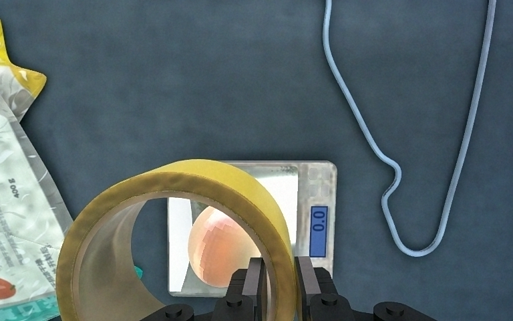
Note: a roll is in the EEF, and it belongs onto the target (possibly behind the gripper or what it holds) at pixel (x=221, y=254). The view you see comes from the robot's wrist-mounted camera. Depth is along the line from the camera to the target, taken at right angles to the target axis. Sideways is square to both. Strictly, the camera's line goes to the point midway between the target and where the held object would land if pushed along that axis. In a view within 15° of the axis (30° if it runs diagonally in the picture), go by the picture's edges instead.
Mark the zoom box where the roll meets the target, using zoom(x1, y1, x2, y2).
zoom(30, 21, 330, 321)
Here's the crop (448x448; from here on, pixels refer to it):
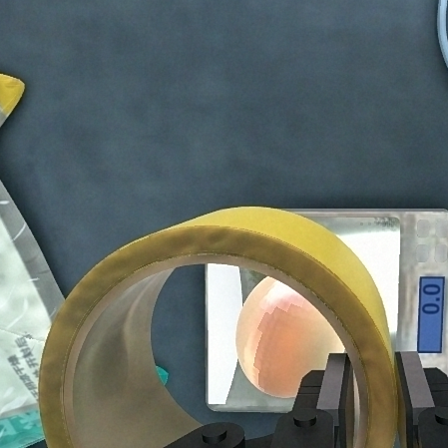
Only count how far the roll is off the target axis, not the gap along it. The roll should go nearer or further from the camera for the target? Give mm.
Further, 3 mm.
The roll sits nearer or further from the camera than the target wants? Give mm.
Nearer, 3 mm.
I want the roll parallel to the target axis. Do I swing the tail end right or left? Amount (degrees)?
right, 0.3°
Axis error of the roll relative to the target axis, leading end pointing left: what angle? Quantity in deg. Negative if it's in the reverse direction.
-0.3
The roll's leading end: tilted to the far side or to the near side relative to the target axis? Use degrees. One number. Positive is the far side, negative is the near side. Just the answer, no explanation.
-0.7
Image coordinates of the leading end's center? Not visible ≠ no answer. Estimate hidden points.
x=254, y=339
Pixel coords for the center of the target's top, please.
x=285, y=348
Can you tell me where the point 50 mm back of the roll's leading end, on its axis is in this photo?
x=216, y=403
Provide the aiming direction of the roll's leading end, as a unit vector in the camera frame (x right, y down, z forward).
[0.06, -0.10, 0.99]
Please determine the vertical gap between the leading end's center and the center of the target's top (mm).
12 mm
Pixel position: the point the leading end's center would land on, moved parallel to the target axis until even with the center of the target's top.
x=261, y=329
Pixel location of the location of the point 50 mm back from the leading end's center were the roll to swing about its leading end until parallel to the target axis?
x=217, y=402
